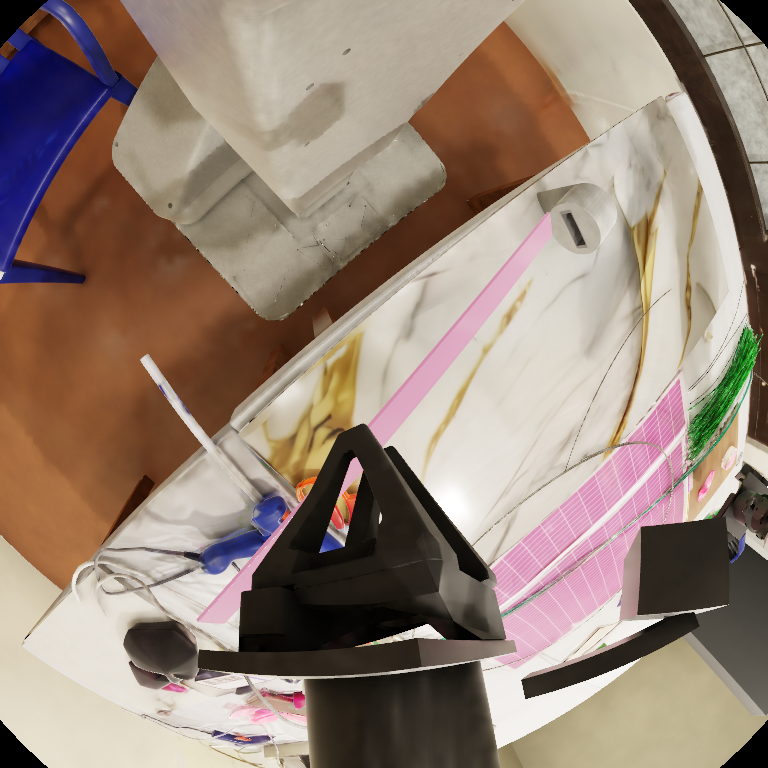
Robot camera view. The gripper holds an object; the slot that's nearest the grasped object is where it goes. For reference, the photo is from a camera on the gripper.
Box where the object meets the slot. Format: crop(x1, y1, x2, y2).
crop(480, 160, 620, 300)
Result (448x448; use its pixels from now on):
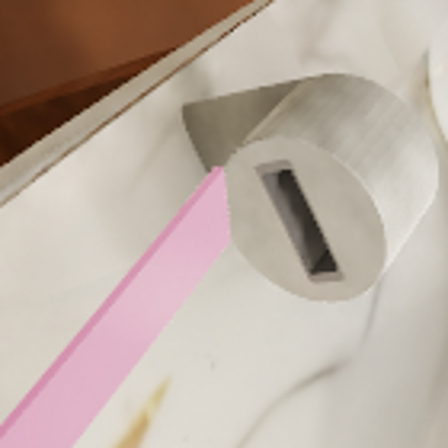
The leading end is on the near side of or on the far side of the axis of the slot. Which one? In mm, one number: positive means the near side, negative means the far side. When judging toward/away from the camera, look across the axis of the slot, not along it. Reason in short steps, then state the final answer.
Leading end at (224, 203), slot at (300, 222)
Gap along the axis ≈ 5.2 mm
Pushed straight in, it lands at (234, 192)
Its miss has a component of 21.6 px to the far side
Scale that way ≈ 3.35 px/mm
Offset = 21.6 / 3.35 = 6.4 mm
Answer: -6.4
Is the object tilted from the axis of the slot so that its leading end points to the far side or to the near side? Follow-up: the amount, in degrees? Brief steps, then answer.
If it were straight, the object would be seen about 42° from end-on
It's seen about 39° from end-on
Its tail end leans 42 - 39 = 3° to the near side, so its leading end points to the far side
Answer: Far side, 3 deg
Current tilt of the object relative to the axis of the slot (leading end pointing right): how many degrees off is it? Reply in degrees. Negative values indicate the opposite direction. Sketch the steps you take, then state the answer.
Leading end at (224, 203)
50 mm back along its center line: (122, 331)
If it were straight, that would be at (108, 328)
The difference has a component of 13.2 px right
At about 5.35 px/mm, that's 13.2 / 5.35 = 2.5 mm
Its tail end leans asin(2.5 / 50) = 3° that way, so its leading end points left
Answer: -3
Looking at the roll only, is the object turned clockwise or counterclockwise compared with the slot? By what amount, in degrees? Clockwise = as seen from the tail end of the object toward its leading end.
Clockwise, 26 deg
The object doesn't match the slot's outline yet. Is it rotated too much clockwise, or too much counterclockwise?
It's rotated too much clockwise.
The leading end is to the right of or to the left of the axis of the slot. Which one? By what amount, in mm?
Left, 14.8 mm
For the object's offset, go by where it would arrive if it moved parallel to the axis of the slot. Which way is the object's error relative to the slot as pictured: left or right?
Left
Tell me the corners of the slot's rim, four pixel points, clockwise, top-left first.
(260, 174), (290, 168), (339, 271), (309, 274)
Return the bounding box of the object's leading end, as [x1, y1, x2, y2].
[216, 164, 231, 241]
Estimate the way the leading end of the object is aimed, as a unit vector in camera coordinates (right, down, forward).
[0.64, -0.73, 0.23]
